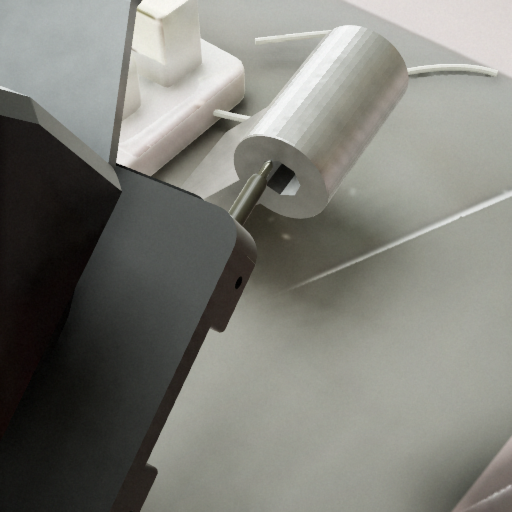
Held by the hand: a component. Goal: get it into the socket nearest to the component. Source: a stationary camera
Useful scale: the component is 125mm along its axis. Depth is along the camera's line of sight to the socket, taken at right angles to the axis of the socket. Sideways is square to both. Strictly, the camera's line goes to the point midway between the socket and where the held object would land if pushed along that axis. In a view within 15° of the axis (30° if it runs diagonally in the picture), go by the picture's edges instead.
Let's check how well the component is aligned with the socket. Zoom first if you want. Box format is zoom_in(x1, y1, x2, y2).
zoom_in(180, 70, 330, 220)
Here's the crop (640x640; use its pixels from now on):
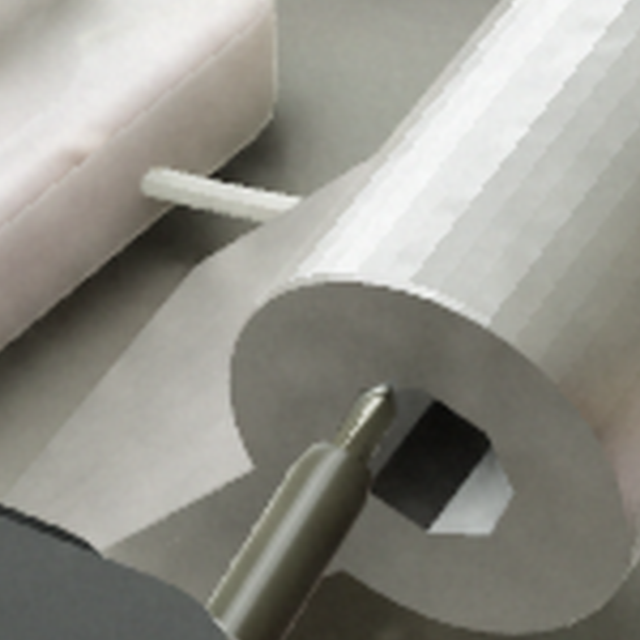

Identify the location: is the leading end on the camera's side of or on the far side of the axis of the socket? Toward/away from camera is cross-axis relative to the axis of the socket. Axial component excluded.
camera's side

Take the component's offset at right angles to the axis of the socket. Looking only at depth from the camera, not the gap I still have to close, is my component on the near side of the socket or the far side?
It's on the near side.

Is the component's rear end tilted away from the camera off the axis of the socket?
yes

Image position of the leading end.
(398, 374)

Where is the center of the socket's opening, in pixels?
(424, 461)

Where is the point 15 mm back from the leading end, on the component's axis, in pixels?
(292, 545)

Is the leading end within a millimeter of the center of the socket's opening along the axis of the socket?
yes

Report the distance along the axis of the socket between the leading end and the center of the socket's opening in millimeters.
0 mm

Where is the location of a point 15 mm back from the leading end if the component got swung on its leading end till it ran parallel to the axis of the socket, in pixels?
(289, 514)

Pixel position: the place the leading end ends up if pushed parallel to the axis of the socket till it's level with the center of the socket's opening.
(400, 371)
